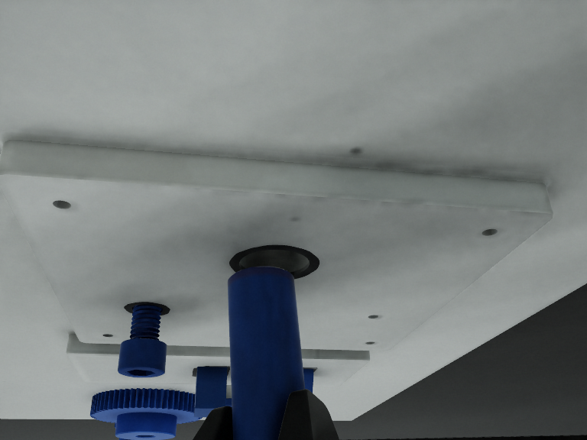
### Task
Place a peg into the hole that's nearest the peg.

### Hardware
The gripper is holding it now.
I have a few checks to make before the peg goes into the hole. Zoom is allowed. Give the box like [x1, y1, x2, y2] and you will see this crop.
[120, 180, 380, 440]
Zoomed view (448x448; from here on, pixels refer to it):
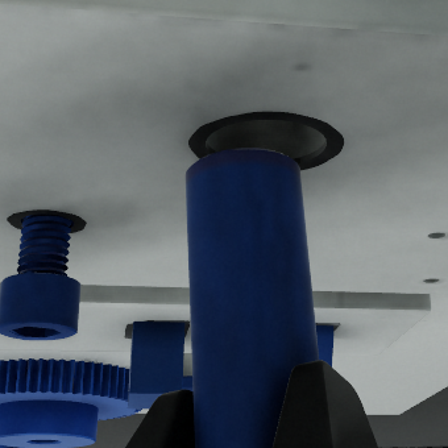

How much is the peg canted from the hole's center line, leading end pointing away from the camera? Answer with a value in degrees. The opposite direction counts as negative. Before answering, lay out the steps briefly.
If it were straight, the peg would be seen about 68° from end-on
It's seen about 65° from end-on
Its back end leans 68 - 65 = 3° closer to the camera, so its leading end points farther from the camera
Answer: +3

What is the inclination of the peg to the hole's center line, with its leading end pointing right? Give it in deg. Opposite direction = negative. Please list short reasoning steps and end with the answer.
Leading end at [242, 171]
30 mm back along its center line: [255, 391]
If it were straight, that would be at [241, 394]
The difference has a component of 13.8 px right
At about 8.01 px/mm, that's 13.8 / 8.01 = 1.7 mm
Its back end leans asin(1.7 / 30) = 3° that way, so its leading end points left
Answer: -3
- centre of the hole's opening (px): [266, 144]
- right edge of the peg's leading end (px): [299, 168]
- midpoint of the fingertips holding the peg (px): [263, 383]
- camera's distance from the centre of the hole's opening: 14.2 cm
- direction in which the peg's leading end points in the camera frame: [-0.08, -0.86, 0.51]
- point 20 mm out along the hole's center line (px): [267, 284]
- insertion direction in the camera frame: [-0.02, -0.89, 0.46]
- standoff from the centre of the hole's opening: 4.0 mm
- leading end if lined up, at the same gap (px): [266, 171]
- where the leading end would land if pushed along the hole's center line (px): [242, 144]
